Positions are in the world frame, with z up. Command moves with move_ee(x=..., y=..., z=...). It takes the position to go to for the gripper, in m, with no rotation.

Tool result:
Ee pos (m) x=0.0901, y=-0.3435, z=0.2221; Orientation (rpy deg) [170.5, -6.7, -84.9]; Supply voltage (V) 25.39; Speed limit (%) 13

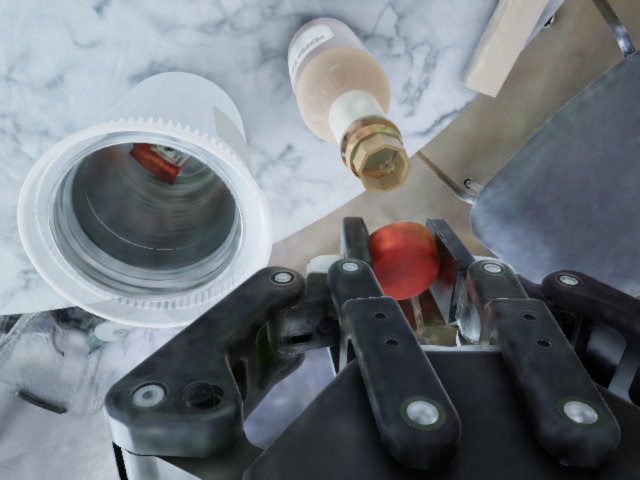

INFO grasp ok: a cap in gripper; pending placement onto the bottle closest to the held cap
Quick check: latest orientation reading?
[170.5, -6.7, -84.9]

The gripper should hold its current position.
move_ee(x=0.0901, y=-0.3435, z=0.2221)
